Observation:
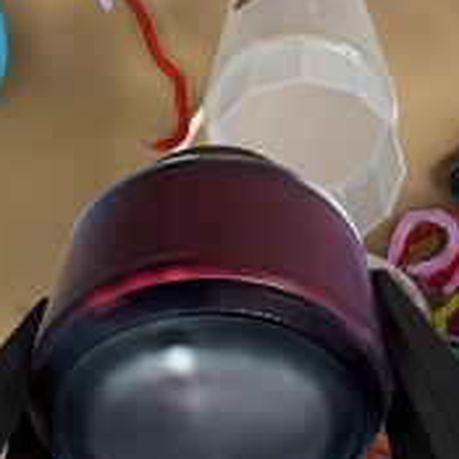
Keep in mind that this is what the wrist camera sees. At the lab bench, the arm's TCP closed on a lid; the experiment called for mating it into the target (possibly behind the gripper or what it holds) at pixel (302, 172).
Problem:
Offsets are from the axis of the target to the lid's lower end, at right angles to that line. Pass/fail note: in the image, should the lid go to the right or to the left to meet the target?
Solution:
To the right

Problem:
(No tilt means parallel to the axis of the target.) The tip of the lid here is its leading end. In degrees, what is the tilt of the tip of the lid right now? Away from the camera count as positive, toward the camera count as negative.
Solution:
-3.1°

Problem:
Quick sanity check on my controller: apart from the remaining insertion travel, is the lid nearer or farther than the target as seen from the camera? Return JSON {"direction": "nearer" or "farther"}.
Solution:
{"direction": "nearer"}

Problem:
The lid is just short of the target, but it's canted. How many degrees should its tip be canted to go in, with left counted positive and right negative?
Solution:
-3.9°

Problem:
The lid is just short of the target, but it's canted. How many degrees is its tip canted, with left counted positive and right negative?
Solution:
+3.9°
